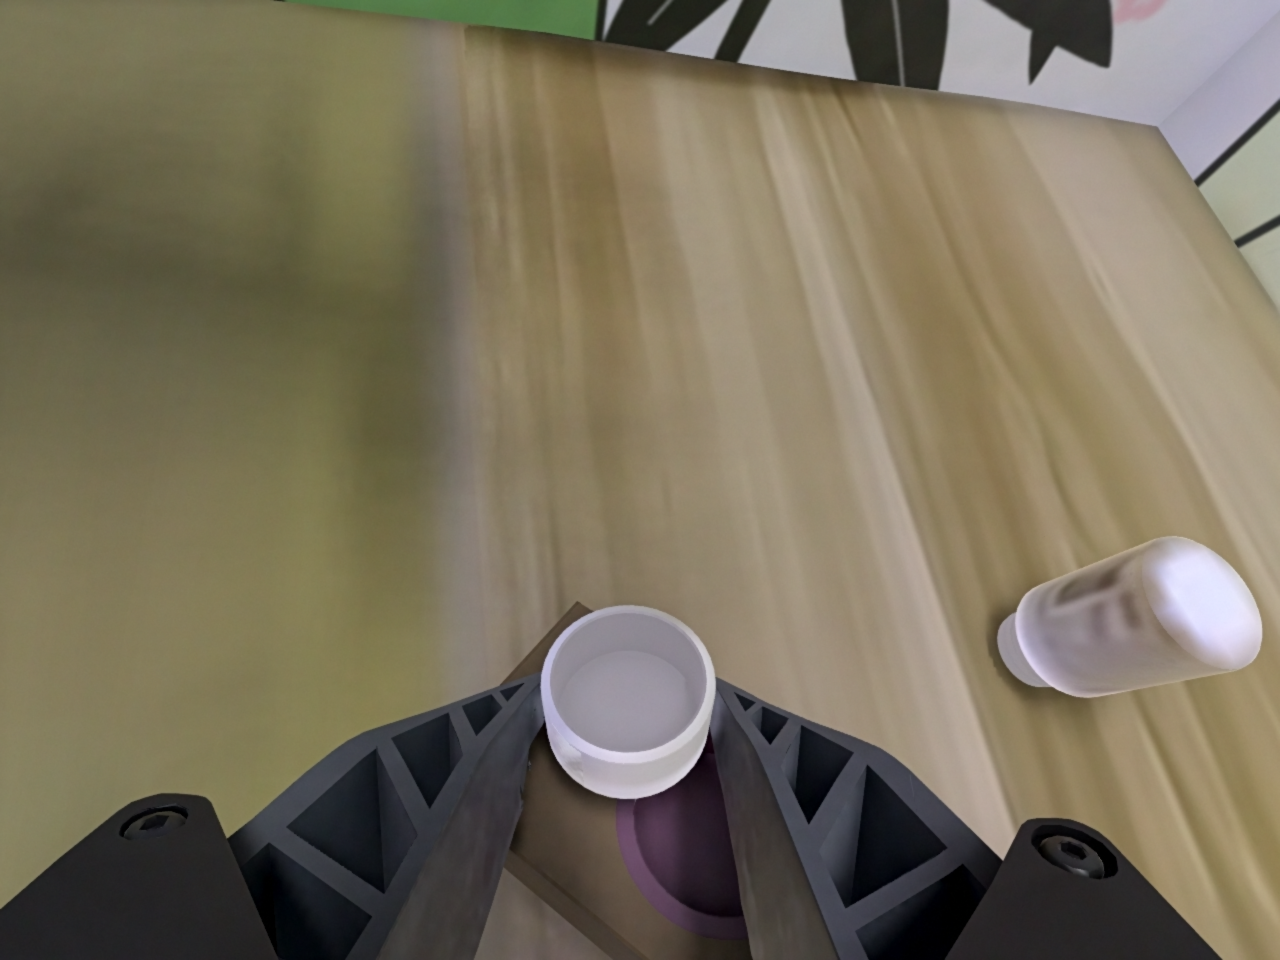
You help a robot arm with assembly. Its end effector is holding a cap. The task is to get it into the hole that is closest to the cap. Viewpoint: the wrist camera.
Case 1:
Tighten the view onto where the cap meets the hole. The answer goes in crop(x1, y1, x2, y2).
crop(240, 300, 900, 960)
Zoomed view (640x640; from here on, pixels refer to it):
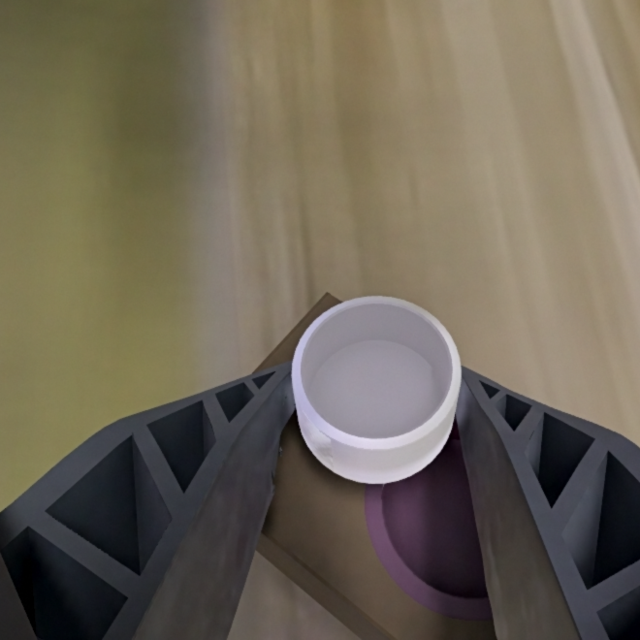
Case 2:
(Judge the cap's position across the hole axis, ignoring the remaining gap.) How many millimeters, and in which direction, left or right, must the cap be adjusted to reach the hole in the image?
19.4 mm, right
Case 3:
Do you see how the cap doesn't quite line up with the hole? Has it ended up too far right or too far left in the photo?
It's ended up too far left.
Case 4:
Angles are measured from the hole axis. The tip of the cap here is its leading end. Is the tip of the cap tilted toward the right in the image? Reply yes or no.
yes
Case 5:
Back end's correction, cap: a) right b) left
a
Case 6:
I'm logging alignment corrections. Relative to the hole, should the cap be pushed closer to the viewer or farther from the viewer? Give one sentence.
It should be pushed closer to the viewer.
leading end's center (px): (376, 405)
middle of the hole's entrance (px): (464, 501)
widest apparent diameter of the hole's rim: 182 px
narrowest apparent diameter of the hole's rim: 160 px
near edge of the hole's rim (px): (444, 593)
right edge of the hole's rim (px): (546, 530)
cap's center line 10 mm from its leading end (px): (376, 377)
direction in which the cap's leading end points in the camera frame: [-0.02, 0.72, 0.70]
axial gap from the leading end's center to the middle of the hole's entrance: 12.1 mm
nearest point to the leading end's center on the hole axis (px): (475, 475)
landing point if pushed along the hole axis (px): (372, 434)
